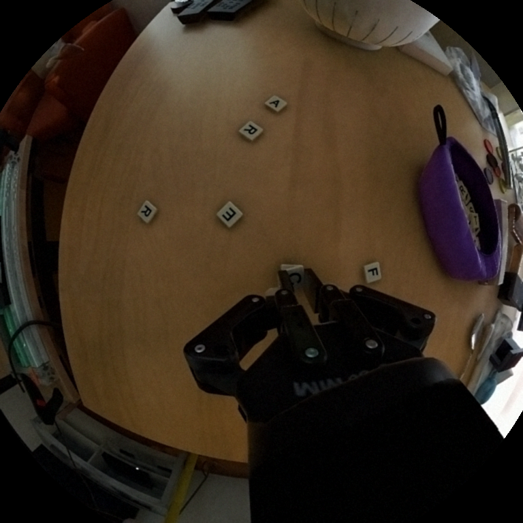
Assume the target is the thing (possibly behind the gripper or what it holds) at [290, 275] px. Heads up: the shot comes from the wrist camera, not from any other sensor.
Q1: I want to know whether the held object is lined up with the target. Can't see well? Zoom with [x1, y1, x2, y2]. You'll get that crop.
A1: [240, 220, 340, 320]
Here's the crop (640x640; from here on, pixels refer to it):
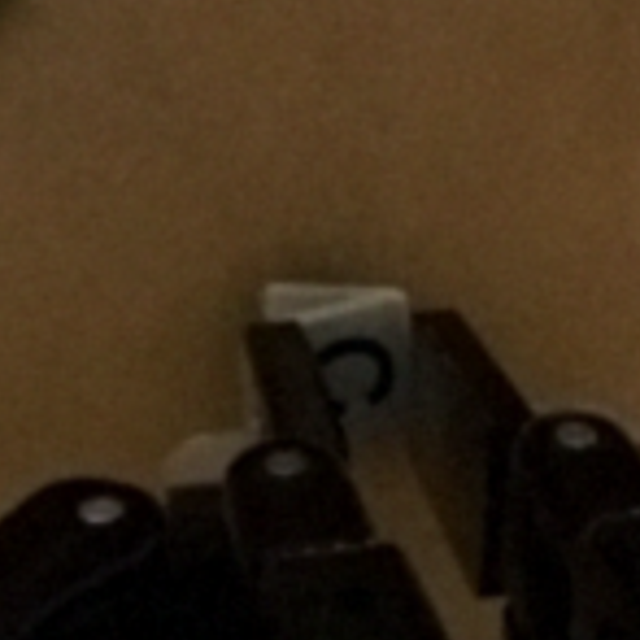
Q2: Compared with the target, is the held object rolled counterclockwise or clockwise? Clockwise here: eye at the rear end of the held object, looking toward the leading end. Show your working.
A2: Across its leading end, its midline runs from (275, 386) to (412, 350)
Matched to the target, that would run from (274, 367) to (413, 369)
So it's rolled about 17° counterclockwise
So: Counterclockwise
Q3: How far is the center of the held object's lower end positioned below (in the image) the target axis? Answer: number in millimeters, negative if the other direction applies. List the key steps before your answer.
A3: Leading end at (344, 368), target at (326, 352)
Gap along the axis ≈ 17.4 mm
Pushed straight on, it lands at (328, 351)
Its miss has a component of 1.0 px up in the image
Scale that way ≈ 6.88 px/mm
Offset = 1.0 / 6.88 = 0.1 mm
So: -0.1
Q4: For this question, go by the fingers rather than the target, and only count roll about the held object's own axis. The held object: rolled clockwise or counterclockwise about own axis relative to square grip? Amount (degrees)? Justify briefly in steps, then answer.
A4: Across its leading end, its midline runs from (275, 386) to (412, 350)
Square in the fingers, that would run from (274, 374) to (414, 362)
So it's rolled about 11° counterclockwise
So: 11° counterclockwise
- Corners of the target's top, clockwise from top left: (264, 284), (394, 289), (386, 418), (258, 414)
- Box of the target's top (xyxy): [258, 284, 394, 418]
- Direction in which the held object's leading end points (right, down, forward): [-0.04, -0.25, 0.97]
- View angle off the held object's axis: 22°
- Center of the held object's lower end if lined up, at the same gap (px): (342, 369)
